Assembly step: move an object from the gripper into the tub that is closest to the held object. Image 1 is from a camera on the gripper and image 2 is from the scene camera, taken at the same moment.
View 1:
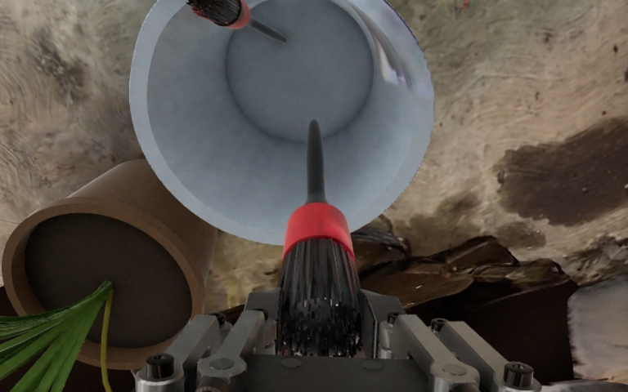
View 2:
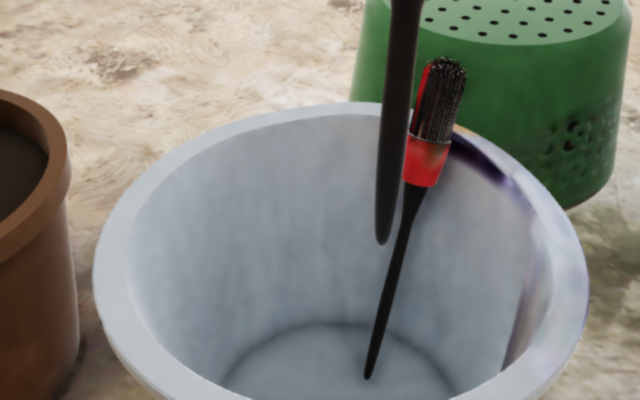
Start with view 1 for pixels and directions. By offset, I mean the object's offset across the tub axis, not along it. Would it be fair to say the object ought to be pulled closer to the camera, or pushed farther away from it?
pushed
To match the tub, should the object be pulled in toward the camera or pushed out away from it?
Pushed out
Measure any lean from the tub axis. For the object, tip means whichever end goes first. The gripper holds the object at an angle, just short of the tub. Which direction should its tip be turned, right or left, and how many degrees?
Right, 6 degrees
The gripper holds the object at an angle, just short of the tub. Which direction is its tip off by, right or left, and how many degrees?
Left, 6 degrees
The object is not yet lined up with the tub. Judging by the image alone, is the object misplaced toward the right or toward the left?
Toward the right
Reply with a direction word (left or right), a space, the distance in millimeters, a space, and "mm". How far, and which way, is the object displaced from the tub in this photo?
right 25.5 mm
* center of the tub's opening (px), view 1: (279, 115)
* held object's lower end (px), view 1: (313, 122)
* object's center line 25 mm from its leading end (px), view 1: (314, 135)
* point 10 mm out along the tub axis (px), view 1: (277, 119)
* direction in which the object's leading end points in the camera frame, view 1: [-0.01, -0.49, 0.87]
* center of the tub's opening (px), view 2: (342, 238)
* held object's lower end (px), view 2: (381, 241)
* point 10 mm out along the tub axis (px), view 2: (343, 222)
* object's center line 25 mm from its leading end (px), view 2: (386, 200)
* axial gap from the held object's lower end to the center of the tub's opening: 17.5 mm
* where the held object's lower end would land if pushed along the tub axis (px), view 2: (379, 271)
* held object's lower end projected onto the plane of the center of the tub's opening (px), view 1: (315, 114)
